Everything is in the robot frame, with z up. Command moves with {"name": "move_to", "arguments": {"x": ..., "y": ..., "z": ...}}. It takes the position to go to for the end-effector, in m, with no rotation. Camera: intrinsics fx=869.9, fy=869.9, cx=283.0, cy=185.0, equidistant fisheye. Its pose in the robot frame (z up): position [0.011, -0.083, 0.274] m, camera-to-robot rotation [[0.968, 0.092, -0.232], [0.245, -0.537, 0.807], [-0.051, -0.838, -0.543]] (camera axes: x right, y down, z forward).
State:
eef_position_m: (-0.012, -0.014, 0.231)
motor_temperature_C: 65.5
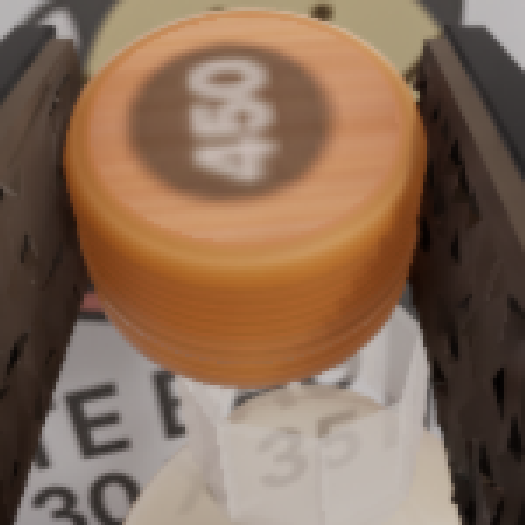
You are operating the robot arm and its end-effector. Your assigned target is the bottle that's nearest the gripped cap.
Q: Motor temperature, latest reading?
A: 65.5 C

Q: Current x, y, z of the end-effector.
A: (-0.012, -0.014, 0.231)

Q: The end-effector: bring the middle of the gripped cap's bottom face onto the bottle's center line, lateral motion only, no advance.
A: {"name": "move_to", "arguments": {"x": -0.006, "y": -0.017, "z": 0.231}}
